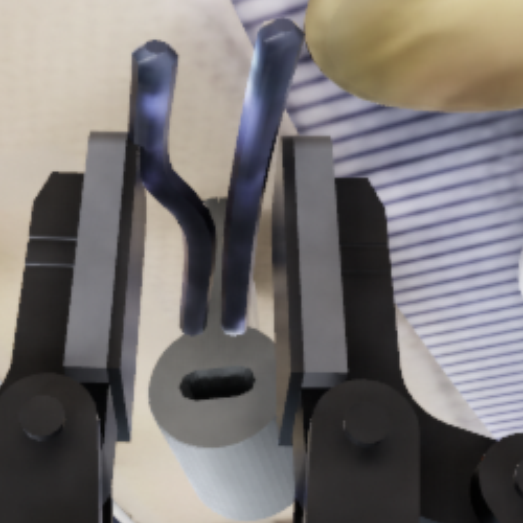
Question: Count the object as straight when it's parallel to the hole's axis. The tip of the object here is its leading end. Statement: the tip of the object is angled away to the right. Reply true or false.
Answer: false
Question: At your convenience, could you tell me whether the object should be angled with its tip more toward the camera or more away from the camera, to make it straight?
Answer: Toward
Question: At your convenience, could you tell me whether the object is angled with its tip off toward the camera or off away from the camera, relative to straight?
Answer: Away
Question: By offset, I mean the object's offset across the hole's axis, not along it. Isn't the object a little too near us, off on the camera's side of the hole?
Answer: No
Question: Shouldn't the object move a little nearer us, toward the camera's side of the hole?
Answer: Yes
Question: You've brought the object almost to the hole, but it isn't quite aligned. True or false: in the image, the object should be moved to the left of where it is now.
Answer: True
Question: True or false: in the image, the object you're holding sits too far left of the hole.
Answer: False
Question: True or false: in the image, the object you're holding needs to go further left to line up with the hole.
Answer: True
